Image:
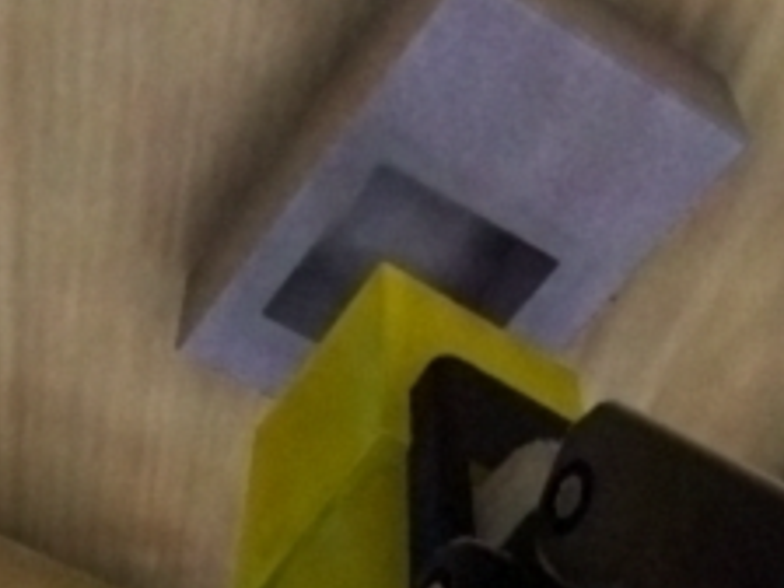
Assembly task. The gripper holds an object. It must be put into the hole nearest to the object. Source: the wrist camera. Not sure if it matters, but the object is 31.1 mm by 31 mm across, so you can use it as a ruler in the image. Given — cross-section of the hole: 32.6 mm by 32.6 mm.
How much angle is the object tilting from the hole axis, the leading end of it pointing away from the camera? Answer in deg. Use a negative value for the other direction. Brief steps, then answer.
Leading end at (415, 405)
10 mm back along its center line: (417, 448)
If it were straight, that would be at (417, 456)
The difference has a component of 7.3 px closer to the camera
At about 6.03 px/mm, that's 7.3 / 6.03 = 1.2 mm
Its tail end leans asin(1.2 / 10) = 7° that way, so its leading end points farther from the camera
Answer: 7

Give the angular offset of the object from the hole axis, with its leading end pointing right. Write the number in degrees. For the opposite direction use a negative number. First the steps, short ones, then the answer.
Leading end at (415, 405)
10 mm back along its center line: (417, 448)
If it were straight, that would be at (417, 456)
The difference has a component of 0.3 px left
At about 7.97 px/mm, that's 0.3 / 7.97 = 0.0 mm
Its tail end leans asin(0.0 / 10) = 0° that way
Answer: 0

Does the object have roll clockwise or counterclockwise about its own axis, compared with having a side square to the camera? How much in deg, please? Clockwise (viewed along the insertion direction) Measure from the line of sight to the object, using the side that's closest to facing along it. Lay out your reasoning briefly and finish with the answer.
Across its leading end, its midline runs from (315, 349) to (511, 458)
Square to the camera, that would run from (297, 409) to (533, 400)
So it's rolled about 36° clockwise
Answer: clockwise, 36 degrees

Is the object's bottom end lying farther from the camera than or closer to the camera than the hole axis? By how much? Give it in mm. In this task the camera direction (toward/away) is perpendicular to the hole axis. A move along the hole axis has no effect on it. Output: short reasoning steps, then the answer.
Leading end at (415, 405), hole at (409, 288)
Gap along the axis ≈ 31.2 mm
Pushed straight in, it lands at (410, 269)
Its miss has a component of 18.6 px closer to the camera
Scale that way ≈ 5.48 px/mm
Offset = 18.6 / 5.48 = 3.4 mm
Answer: closer, 3.4 mm
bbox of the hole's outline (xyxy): [259, 158, 561, 404]
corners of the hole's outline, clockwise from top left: (379, 158), (561, 261), (437, 404), (259, 313)
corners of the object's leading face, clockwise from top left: (382, 259), (580, 375), (445, 537), (251, 434)
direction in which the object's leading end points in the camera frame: [-0.06, -0.43, 0.90]
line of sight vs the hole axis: 36 degrees
